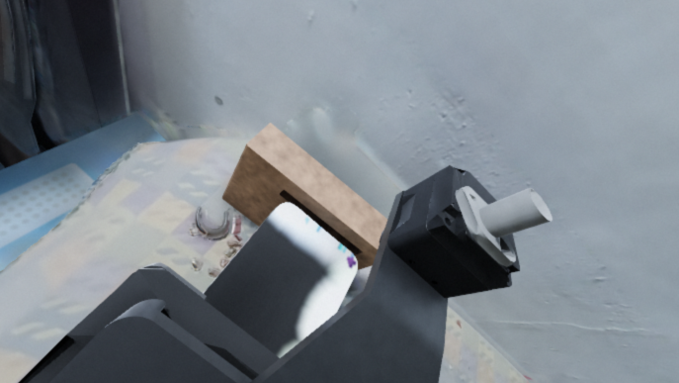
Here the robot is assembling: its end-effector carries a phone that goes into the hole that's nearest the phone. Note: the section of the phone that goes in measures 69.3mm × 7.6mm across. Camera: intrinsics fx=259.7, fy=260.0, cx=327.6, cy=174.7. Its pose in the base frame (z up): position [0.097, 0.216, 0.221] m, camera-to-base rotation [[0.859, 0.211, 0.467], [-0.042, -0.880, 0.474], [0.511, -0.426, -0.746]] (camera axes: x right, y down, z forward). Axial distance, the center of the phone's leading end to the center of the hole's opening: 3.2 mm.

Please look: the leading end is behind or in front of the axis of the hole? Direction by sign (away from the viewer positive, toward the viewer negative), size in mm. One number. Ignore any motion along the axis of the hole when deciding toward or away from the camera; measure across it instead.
+1.7

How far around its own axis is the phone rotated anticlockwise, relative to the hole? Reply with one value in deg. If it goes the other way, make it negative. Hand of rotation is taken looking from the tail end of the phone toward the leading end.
0

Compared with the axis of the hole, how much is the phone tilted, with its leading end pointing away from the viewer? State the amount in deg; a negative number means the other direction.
-6

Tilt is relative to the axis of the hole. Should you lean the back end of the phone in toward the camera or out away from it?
toward

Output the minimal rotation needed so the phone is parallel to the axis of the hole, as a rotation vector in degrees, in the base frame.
[-6, 4, 2]

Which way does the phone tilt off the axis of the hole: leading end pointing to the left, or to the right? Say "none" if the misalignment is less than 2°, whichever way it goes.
Right

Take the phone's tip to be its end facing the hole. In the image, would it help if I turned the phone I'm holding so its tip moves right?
No

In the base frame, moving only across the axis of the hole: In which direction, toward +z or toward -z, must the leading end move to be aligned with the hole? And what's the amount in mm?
+z, 0.7 mm
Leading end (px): (322, 230)
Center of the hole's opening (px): (321, 223)
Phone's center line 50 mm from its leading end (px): (278, 297)
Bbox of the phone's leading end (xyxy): [288, 201, 357, 257]
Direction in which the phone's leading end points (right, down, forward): [0.50, -0.66, 0.55]
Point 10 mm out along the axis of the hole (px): (314, 234)
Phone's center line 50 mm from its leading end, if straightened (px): (284, 299)
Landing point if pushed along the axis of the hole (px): (324, 226)
